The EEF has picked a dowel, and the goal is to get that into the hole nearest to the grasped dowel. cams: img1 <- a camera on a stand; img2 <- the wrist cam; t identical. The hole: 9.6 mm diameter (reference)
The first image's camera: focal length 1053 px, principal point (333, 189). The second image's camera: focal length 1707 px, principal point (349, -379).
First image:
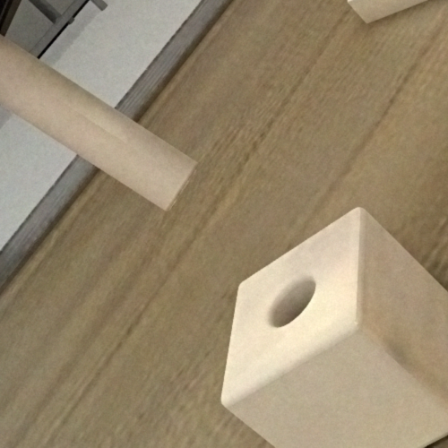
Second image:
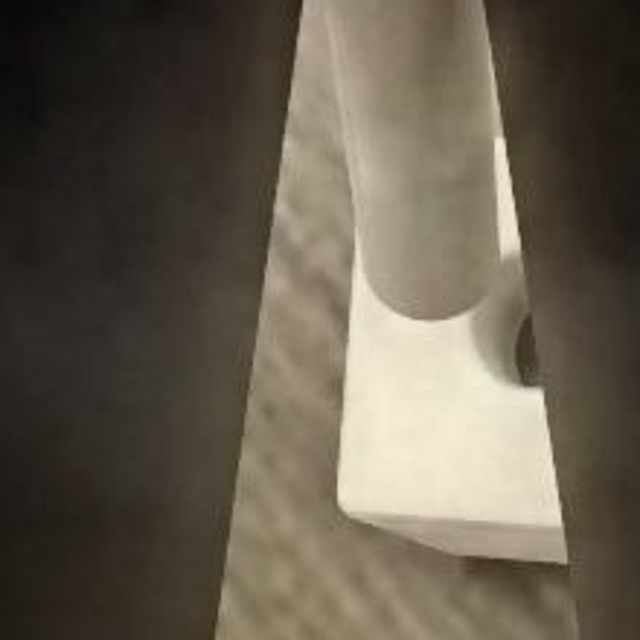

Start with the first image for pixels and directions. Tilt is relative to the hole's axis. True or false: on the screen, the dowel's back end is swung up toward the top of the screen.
False
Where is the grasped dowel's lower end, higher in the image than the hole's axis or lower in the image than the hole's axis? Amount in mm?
Higher, 1.9 mm
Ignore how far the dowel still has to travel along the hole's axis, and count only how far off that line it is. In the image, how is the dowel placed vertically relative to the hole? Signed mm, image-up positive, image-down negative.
+1.9 mm
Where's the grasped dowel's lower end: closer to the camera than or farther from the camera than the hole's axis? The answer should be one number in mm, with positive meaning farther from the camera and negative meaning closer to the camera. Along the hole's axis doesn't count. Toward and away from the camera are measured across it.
-0.6
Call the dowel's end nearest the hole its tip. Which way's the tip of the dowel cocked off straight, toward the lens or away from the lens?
Toward
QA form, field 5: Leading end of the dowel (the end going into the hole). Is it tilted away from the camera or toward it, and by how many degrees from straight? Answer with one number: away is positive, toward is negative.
-21°
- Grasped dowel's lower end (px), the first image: (183, 188)
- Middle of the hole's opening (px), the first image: (290, 299)
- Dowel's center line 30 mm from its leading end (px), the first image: (15, 79)
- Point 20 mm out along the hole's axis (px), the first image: (205, 224)
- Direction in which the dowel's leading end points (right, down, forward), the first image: [0.83, 0.55, 0.09]
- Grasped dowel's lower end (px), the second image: (431, 259)
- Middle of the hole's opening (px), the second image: (529, 317)
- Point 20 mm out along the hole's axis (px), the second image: (455, 254)
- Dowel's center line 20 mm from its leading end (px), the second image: (412, 65)
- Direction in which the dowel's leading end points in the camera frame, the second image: [0.08, 0.78, 0.61]
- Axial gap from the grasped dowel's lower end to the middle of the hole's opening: 26.8 mm
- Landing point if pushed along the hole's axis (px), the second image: (535, 343)
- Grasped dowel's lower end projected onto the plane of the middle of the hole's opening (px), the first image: (298, 292)
